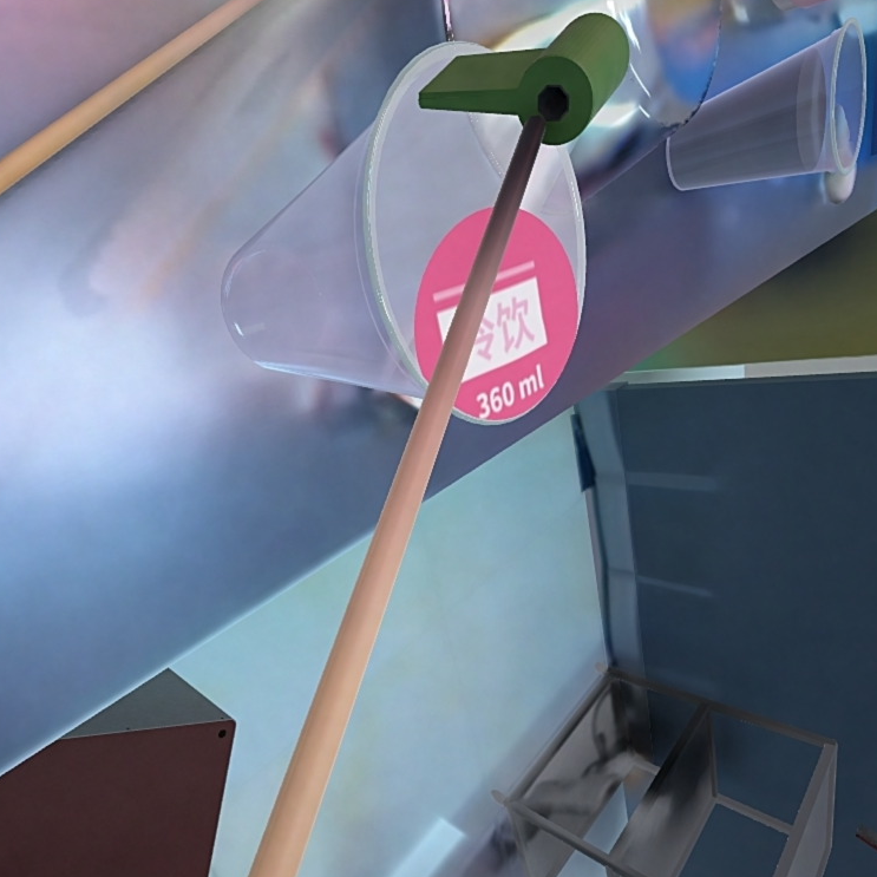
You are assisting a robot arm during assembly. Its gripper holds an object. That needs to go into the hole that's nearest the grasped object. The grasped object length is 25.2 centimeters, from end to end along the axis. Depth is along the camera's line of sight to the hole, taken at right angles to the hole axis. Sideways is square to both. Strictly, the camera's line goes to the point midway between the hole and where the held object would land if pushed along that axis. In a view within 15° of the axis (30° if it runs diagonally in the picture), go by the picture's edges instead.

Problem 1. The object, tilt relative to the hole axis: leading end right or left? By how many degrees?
left, 15°
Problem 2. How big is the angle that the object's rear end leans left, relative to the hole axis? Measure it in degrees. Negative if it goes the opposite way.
-15
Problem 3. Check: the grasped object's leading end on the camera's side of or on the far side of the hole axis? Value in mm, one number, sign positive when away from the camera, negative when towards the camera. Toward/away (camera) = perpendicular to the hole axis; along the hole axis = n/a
5
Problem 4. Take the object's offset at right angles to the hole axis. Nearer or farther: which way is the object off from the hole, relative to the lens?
Farther
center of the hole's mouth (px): (553, 103)
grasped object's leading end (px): (535, 125)
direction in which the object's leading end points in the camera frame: [0.33, -0.89, 0.32]
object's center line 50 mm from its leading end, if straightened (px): (419, 262)
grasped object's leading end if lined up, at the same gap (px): (549, 107)
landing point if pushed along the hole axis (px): (539, 121)
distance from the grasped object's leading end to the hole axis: 5 mm
